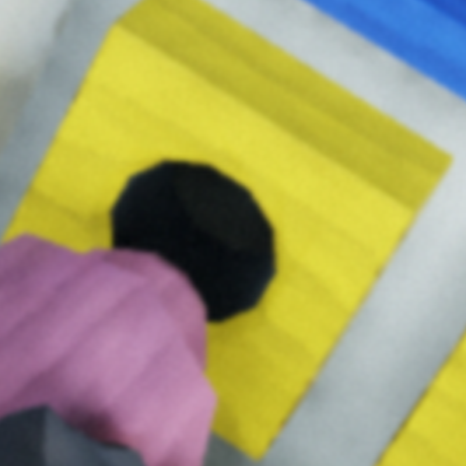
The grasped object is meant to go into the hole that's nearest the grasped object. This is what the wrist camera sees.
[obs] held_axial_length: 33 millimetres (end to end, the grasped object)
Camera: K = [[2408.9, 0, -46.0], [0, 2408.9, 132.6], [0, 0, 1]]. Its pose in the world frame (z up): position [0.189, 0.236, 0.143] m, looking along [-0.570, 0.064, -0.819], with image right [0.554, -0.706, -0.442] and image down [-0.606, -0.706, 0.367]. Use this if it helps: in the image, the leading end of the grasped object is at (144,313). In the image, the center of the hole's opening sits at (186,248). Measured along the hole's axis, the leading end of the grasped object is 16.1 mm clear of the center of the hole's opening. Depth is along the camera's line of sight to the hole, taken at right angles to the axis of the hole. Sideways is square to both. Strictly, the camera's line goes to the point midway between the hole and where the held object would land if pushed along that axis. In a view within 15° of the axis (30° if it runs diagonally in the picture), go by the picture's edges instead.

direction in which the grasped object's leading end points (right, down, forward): [0.47, -0.32, 0.82]

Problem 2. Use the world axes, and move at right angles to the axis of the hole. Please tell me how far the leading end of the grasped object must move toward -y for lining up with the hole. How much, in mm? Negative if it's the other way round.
-0.3

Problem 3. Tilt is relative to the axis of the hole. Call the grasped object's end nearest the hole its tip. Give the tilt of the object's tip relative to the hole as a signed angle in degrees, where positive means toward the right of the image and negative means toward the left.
+3°

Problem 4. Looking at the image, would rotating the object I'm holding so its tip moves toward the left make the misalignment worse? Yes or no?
No

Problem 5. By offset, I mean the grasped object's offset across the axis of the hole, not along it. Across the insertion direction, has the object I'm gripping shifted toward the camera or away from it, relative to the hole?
It has shifted toward the camera.

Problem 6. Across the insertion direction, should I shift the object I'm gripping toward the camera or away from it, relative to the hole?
I should shift it away from the camera.
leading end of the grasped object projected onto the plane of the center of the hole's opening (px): (241,203)

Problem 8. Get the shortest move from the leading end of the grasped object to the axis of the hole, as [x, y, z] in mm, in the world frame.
[-5.3, 0.3, 0.0]

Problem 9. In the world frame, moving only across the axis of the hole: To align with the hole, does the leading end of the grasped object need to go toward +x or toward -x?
-x

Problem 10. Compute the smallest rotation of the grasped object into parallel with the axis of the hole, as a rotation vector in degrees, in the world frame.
[3, -1, 0]
